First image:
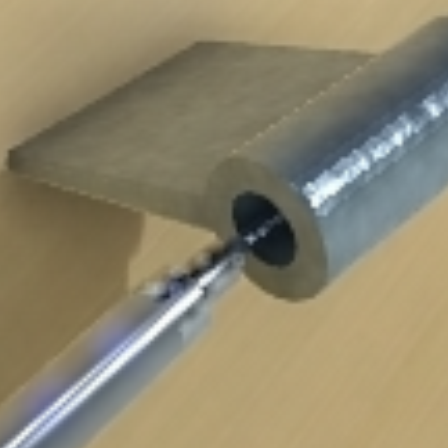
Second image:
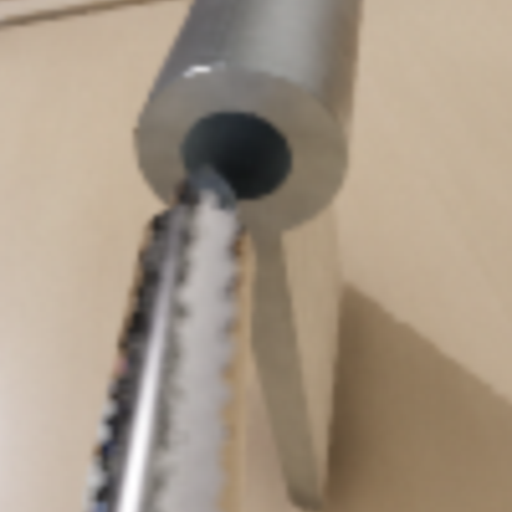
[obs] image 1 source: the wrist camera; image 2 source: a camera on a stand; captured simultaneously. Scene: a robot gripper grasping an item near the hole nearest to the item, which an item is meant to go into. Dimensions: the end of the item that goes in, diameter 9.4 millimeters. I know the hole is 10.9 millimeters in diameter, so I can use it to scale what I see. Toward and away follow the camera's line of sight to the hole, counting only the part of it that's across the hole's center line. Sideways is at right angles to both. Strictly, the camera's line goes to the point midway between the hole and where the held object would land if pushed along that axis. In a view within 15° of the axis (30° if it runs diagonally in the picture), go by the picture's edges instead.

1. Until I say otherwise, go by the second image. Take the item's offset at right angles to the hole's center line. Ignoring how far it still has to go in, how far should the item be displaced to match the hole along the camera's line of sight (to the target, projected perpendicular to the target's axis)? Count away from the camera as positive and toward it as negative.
+1.1 mm
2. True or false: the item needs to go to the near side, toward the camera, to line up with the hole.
False
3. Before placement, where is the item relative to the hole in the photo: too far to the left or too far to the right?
It's too far to the left.
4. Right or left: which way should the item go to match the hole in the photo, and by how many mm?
Right, 2.2 mm
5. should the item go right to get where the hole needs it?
yes
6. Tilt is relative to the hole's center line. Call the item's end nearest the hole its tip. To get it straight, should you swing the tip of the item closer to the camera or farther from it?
closer
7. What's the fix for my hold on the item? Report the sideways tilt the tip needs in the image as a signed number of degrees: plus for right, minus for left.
5°
